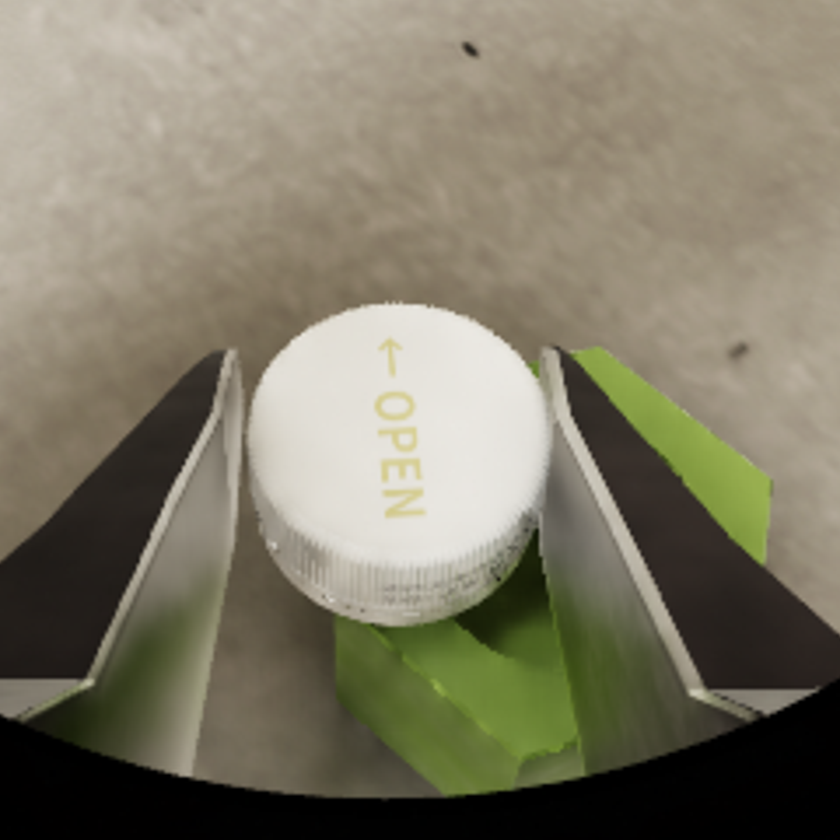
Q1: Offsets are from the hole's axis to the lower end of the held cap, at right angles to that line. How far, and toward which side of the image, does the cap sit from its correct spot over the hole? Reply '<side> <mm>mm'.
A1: left 18.5mm
